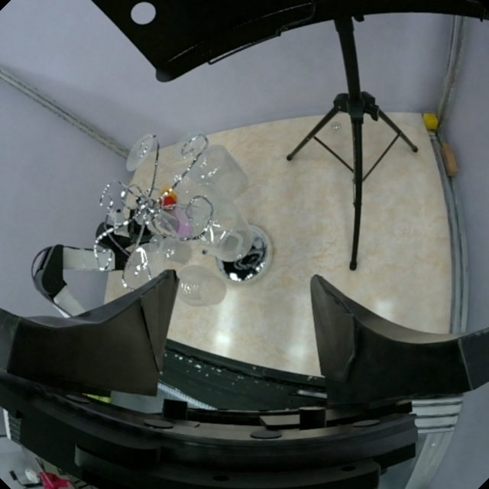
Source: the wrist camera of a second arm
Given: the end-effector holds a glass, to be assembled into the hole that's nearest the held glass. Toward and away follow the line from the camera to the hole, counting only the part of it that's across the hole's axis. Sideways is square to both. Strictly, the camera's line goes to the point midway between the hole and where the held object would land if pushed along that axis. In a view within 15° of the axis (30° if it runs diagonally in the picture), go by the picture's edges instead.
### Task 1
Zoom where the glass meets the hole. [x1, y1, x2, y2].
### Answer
[120, 170, 220, 270]
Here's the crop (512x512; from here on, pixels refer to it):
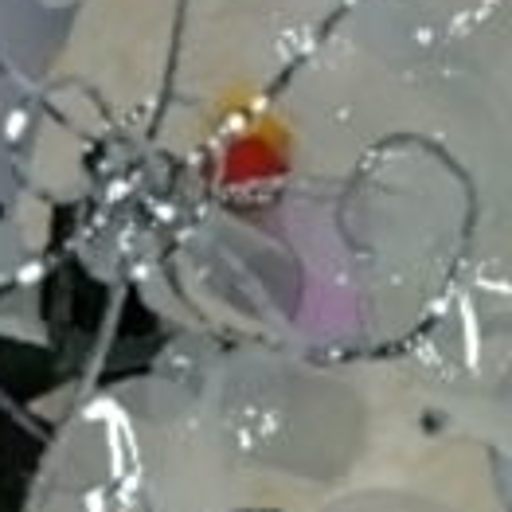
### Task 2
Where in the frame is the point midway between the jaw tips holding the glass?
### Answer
[248, 279]
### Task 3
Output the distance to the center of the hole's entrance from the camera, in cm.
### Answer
73.3 cm
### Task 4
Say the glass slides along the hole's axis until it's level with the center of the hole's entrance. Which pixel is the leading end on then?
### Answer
[260, 297]
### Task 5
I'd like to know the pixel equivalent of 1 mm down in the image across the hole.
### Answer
1.7
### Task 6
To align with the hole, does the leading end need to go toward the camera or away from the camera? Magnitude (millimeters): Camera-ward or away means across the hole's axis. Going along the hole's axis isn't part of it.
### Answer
Hard to tell from this view: somewhere between 5.0 mm toward and 10.0 mm away. I'd look again from closer, or from another side.
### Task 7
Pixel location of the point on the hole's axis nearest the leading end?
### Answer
[258, 296]
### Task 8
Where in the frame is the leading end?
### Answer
[258, 296]
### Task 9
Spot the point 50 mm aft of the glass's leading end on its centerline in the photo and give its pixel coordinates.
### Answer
[200, 266]
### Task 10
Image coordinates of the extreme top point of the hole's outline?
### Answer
[284, 245]
